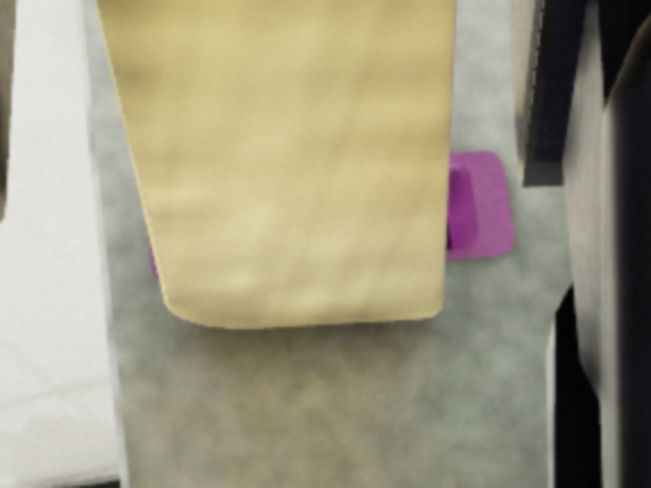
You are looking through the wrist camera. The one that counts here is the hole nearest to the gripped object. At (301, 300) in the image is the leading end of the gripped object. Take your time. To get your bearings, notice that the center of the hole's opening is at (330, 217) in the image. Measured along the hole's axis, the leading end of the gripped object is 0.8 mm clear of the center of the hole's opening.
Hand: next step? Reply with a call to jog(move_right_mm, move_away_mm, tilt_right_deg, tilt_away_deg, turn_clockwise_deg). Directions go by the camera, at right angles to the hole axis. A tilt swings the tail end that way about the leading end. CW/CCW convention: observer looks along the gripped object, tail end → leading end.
jog(0.3, 10.0, 5, 1, -5)
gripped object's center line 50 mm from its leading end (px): (298, 145)
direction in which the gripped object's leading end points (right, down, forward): [0.00, 0.33, 0.94]
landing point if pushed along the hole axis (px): (301, 301)
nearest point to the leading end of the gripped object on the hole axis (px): (331, 215)
